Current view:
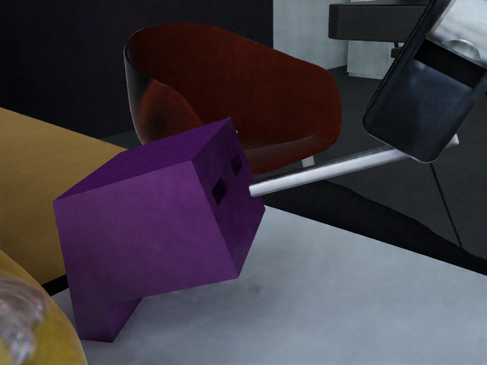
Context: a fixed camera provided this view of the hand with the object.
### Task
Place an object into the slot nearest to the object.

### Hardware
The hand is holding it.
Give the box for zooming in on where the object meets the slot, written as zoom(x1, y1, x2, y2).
zoom(160, 80, 410, 330)
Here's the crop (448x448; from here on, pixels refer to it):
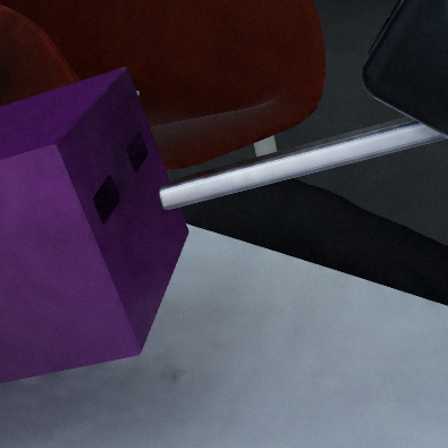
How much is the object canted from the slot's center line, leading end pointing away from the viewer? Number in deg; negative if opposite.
1
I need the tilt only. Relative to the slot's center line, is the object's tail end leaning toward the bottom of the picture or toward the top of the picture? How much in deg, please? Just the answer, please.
0°
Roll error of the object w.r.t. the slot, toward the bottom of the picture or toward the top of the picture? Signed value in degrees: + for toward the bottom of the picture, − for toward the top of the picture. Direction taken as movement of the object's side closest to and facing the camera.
-13
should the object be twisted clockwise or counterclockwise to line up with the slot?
counterclockwise
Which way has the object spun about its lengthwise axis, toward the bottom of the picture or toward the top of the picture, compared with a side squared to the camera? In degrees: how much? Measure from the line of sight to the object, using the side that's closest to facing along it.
6° down
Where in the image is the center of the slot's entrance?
(106, 198)
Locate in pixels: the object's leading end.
(167, 194)
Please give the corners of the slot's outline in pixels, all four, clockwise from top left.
(110, 172), (120, 198), (103, 226), (91, 198)
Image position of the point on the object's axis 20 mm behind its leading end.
(280, 165)
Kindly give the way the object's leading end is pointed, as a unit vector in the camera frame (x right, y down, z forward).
[-0.91, 0.24, 0.33]
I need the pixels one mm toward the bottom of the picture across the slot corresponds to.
5.7
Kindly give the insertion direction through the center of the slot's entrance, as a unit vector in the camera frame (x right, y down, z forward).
[-0.92, 0.25, 0.32]
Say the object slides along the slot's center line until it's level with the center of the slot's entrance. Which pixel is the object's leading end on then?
(111, 209)
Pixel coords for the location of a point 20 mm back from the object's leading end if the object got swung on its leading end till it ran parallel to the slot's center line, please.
(280, 165)
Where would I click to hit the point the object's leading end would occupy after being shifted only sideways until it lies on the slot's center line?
(163, 183)
